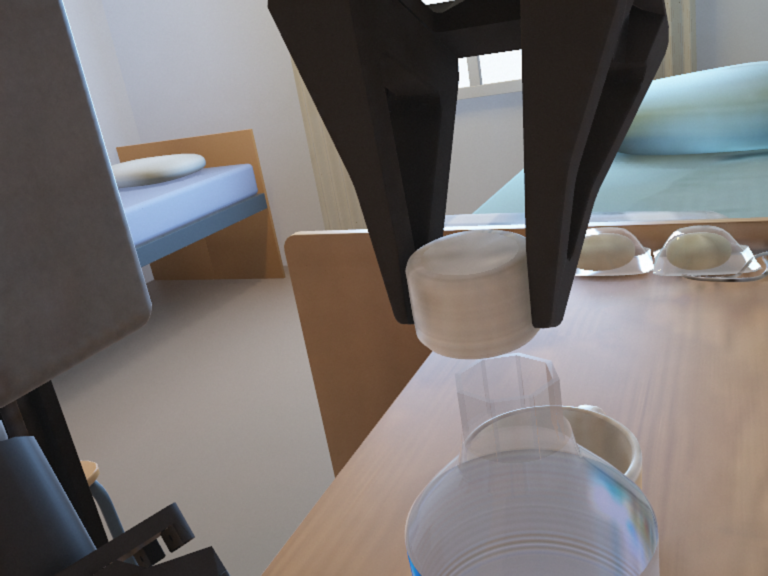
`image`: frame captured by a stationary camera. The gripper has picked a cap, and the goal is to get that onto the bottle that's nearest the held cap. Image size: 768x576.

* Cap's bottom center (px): (480, 328)
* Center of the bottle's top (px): (505, 376)
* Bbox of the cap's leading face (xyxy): [422, 300, 540, 361]
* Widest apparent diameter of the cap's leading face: 119 px
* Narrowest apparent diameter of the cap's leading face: 59 px
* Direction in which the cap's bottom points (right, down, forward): [0.19, 0.88, 0.43]
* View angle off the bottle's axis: 63°
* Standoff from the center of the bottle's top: 9.6 mm
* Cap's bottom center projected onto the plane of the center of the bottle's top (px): (485, 366)
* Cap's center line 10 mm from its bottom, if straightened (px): (475, 288)
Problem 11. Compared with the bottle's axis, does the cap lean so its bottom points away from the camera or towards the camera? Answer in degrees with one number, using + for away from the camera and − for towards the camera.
7
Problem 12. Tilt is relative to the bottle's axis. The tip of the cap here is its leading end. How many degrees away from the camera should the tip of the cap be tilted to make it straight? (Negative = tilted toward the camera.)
-7°
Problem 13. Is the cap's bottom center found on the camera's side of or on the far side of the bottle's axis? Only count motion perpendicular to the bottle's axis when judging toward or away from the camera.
Far side
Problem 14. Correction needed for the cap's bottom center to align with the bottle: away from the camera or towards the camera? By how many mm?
6.0 mm towards
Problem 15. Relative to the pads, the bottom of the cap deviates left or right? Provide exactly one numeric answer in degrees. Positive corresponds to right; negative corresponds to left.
-1
